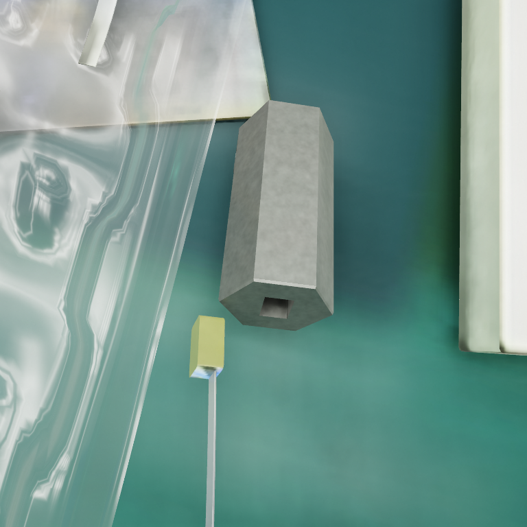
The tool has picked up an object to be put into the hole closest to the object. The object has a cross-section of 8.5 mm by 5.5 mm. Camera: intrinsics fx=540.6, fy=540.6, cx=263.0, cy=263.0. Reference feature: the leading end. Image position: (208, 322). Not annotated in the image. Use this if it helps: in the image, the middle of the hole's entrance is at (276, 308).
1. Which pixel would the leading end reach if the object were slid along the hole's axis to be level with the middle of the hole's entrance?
(209, 308)
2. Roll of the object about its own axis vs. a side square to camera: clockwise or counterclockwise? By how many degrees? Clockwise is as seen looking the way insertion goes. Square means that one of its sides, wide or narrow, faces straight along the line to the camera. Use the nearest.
12° clockwise
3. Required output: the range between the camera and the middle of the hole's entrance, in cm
11.8 cm
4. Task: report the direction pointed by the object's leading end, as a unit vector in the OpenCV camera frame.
[-0.01, -0.87, 0.49]
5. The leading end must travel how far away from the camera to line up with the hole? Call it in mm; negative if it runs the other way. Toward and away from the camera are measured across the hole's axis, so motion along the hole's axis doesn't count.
-3
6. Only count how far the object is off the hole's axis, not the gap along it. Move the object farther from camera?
No
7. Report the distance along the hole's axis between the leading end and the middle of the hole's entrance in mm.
3 mm
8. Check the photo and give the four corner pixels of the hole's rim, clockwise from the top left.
(264, 297), (294, 300), (287, 318), (259, 315)
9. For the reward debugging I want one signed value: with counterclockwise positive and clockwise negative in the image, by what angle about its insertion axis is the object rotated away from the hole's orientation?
-11°
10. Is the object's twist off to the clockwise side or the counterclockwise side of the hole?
clockwise
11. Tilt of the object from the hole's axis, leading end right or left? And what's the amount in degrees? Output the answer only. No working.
5° left
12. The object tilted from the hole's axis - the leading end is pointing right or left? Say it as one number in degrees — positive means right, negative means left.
-5
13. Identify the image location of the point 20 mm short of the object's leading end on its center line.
(204, 415)
